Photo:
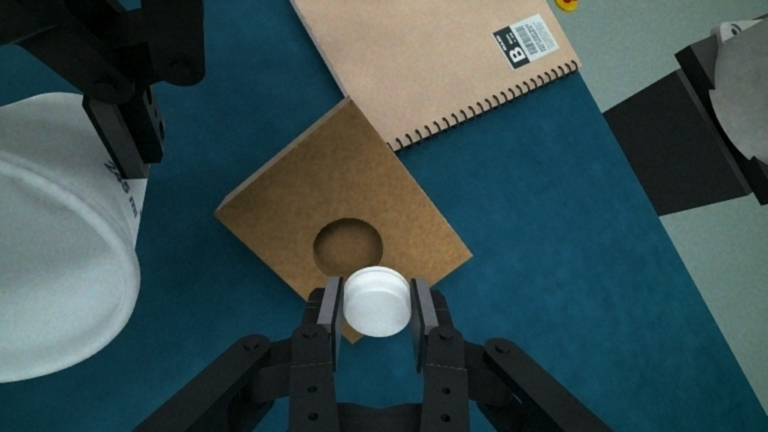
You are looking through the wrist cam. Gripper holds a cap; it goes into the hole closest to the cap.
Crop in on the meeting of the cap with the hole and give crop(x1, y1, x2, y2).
crop(270, 180, 440, 350)
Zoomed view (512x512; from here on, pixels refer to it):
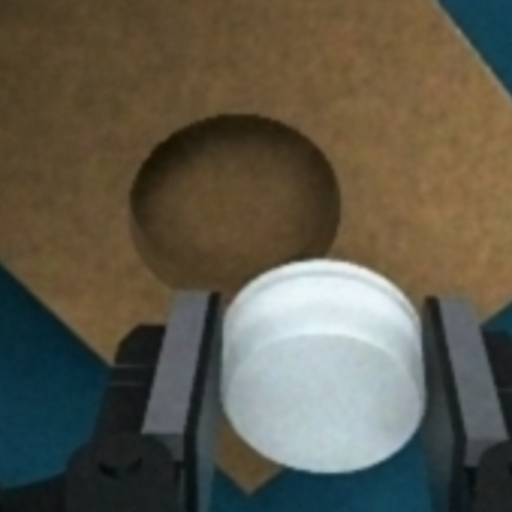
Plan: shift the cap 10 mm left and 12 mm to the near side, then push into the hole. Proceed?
No. Swing the cap's back end 8° right and 8° to the near side, pivoting on its leading end. Then make that move, and push it straight in.
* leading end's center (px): [321, 336]
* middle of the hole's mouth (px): [235, 212]
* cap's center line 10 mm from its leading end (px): [321, 381]
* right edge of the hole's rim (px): [340, 193]
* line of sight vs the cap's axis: 41°
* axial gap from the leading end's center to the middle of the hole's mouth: 23 mm
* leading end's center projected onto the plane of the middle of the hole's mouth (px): [305, 265]
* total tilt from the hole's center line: 11°
